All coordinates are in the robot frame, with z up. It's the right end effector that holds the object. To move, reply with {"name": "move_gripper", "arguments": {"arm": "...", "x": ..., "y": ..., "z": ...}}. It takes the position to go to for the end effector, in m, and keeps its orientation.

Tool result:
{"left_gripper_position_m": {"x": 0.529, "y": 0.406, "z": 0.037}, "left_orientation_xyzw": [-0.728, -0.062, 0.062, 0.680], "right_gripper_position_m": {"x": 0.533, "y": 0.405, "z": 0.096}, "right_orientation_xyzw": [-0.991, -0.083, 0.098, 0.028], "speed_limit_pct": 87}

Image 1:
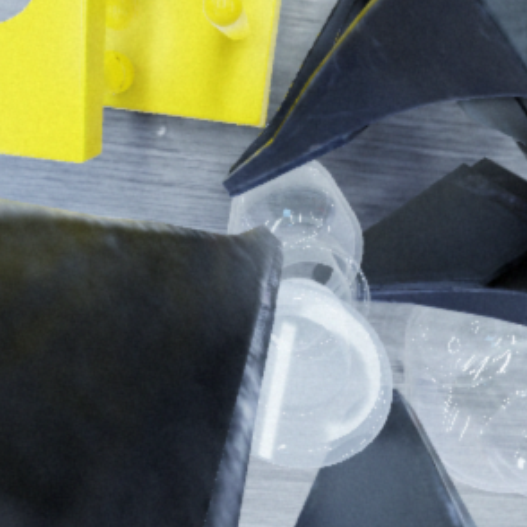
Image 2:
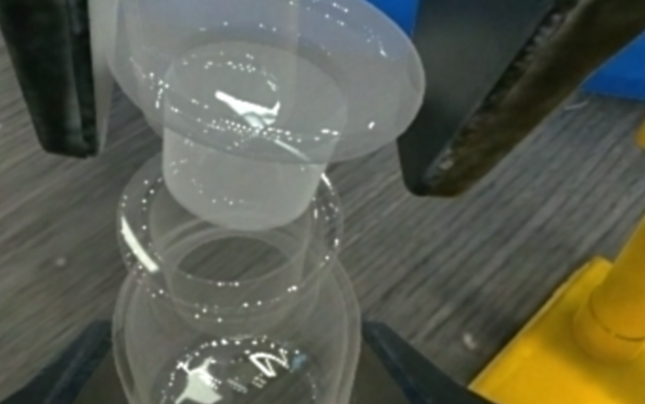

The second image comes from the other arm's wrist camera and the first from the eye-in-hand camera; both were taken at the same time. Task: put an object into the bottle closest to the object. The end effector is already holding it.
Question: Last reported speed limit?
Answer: 87%
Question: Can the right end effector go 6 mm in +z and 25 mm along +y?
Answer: {"name": "move_gripper", "arguments": {"arm": "right", "x": 0.533, "y": 0.430, "z": 0.102}}
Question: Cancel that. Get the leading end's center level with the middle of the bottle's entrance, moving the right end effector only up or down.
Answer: {"name": "move_gripper", "arguments": {"arm": "right", "x": 0.533, "y": 0.405, "z": 0.090}}
